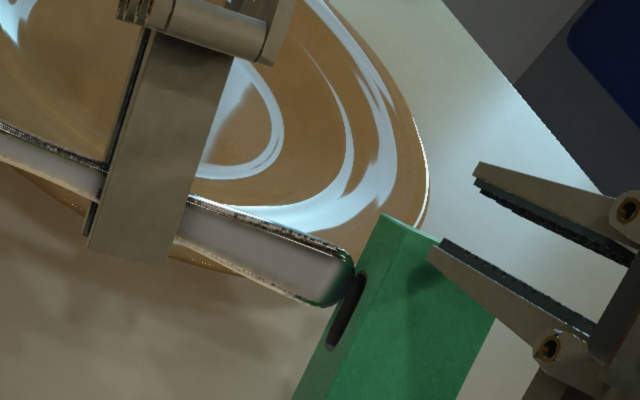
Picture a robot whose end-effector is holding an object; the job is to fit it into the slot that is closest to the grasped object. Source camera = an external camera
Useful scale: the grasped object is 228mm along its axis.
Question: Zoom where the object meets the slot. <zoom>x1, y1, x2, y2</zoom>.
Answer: <zoom>100, 110, 390, 400</zoom>
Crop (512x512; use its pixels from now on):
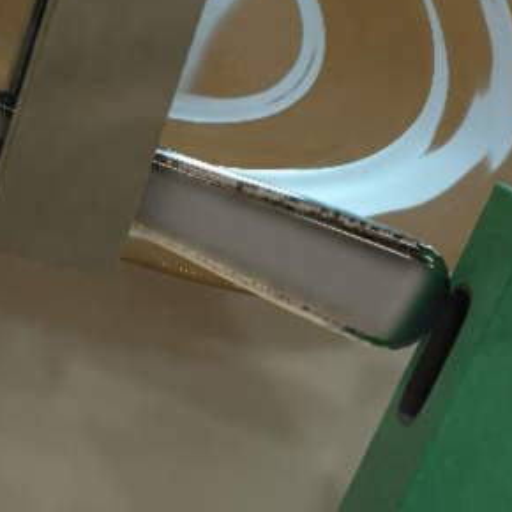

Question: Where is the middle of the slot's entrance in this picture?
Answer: x=434, y=355

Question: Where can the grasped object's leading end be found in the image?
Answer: x=438, y=312

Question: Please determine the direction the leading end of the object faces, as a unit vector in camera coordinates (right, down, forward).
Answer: [0.86, 0.39, 0.33]

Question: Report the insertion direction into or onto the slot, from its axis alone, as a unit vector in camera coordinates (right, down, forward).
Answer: [0.86, 0.39, 0.34]

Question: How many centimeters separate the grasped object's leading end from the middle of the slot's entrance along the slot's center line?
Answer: 0.1 cm

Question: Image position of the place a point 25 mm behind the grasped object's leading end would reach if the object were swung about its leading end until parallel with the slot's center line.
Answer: x=303, y=254

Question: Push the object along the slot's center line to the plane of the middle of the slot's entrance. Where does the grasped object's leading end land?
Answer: x=443, y=314

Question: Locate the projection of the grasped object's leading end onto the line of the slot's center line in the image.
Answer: x=429, y=352

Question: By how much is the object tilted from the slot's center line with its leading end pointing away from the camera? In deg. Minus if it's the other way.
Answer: 0

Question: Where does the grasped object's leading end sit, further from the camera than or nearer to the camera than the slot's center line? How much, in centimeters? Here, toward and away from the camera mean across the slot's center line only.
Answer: 0.3 cm further
